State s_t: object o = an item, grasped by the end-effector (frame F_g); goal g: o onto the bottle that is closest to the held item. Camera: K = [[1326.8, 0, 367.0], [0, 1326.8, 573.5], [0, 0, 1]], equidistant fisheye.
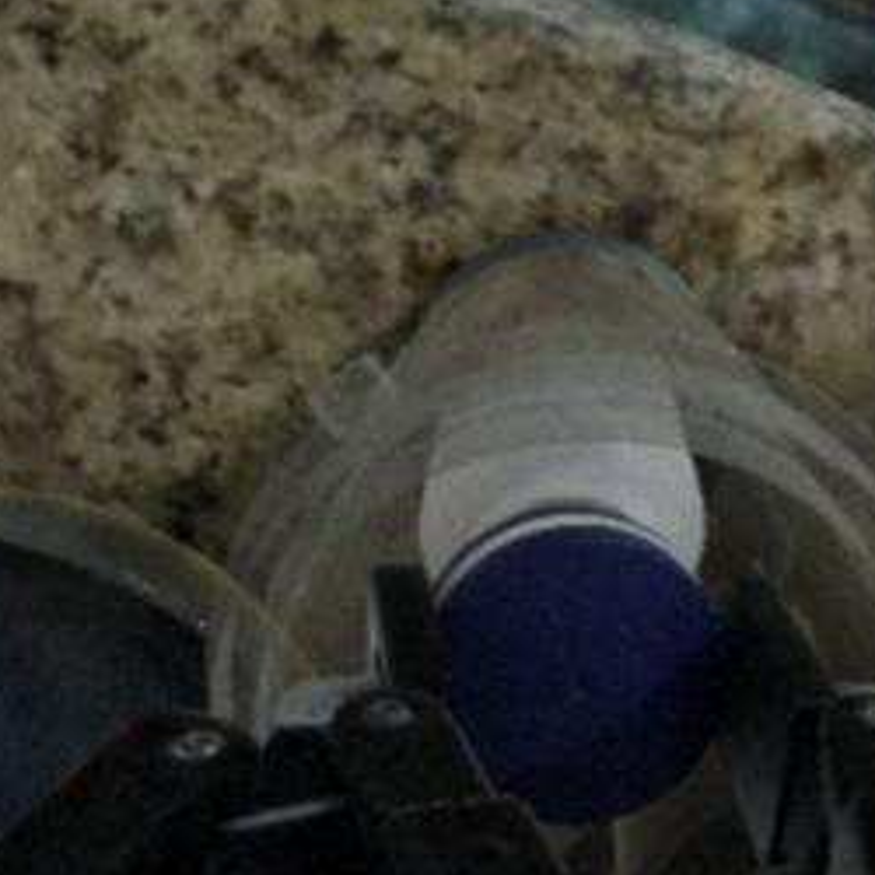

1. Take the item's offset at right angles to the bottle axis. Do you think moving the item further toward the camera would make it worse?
Yes

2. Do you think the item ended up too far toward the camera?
Yes

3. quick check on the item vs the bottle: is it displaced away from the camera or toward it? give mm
toward the camera, 8.8 mm

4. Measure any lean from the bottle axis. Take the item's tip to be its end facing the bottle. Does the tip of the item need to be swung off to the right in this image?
Yes.

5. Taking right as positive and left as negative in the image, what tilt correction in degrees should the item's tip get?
8°

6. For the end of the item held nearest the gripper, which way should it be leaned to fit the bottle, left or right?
left

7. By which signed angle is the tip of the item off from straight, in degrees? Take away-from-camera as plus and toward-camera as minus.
+9°

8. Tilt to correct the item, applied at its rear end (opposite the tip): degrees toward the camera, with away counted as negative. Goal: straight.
-9°
